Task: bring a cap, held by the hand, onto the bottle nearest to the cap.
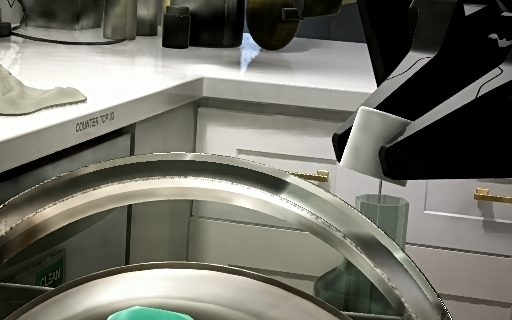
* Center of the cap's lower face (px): (372,176)
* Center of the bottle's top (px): (382,199)
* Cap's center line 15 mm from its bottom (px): (386,133)
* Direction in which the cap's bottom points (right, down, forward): [-0.31, 0.95, 0.03]
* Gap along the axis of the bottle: 8.0 mm
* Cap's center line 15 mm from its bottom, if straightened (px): (376,132)
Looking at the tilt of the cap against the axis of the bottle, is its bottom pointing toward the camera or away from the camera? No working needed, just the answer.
Toward
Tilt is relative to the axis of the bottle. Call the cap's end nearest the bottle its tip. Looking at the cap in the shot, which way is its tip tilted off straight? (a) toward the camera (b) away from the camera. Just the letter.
a
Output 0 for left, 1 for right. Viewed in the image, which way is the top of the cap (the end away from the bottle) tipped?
1
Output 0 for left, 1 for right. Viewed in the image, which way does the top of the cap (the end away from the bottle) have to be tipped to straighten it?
0
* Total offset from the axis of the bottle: 4.6 mm
